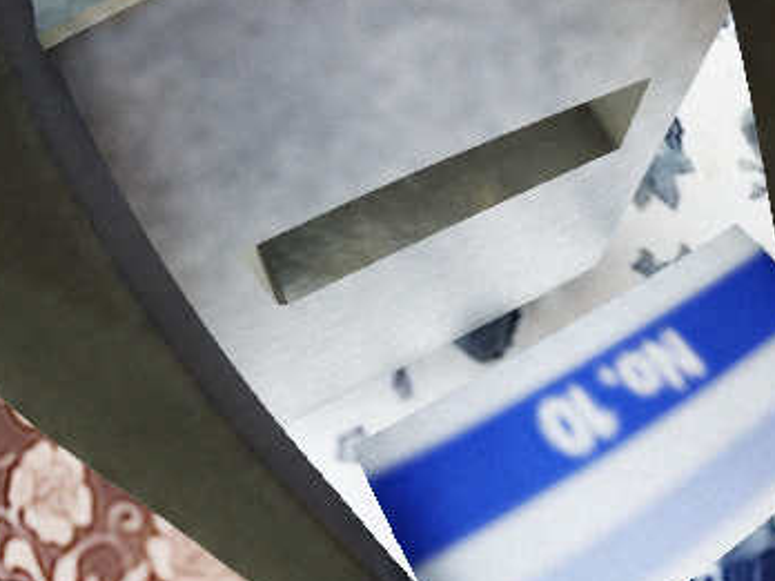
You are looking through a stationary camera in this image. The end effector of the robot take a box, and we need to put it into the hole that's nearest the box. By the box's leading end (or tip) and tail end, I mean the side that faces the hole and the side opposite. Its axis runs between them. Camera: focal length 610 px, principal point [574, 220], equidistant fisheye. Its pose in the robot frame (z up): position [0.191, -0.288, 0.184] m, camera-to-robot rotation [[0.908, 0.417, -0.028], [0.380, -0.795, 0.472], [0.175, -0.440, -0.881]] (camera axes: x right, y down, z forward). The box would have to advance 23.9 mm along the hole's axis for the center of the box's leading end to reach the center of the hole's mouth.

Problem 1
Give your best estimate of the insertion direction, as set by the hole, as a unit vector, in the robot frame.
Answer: [-0.82, 0.58, 0.00]

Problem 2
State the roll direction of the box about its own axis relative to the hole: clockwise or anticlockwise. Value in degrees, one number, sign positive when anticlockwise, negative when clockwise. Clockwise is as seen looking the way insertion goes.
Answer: +1

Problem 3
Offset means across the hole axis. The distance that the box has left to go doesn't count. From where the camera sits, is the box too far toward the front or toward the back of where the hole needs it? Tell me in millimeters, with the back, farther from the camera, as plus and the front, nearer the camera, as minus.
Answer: -3 mm

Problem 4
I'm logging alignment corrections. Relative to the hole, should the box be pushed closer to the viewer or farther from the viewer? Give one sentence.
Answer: It should be pushed farther from the viewer.

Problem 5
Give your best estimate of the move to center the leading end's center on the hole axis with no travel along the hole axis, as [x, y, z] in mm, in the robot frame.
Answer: [0.2, 0.2, -2.7]

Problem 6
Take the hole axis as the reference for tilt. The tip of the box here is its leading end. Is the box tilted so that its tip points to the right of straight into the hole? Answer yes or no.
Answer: no

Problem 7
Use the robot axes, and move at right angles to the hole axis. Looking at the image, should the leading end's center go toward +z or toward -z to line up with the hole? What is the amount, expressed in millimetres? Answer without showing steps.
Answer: 3 mm -z

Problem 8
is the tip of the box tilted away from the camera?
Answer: yes

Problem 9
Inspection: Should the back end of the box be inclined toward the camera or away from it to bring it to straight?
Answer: The back end should be inclined 10° away from the camera.

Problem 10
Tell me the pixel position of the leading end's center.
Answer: [560, 349]

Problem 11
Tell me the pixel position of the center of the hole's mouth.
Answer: [461, 190]

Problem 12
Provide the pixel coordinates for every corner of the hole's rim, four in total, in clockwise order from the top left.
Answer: [236, 254], [653, 73], [620, 148], [281, 308]

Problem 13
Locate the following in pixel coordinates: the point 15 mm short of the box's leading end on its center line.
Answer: [640, 459]

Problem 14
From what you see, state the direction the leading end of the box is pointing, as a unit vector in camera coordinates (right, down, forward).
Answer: [-0.56, -0.70, 0.45]

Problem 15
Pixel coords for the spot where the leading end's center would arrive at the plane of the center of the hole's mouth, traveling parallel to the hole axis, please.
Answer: [459, 180]
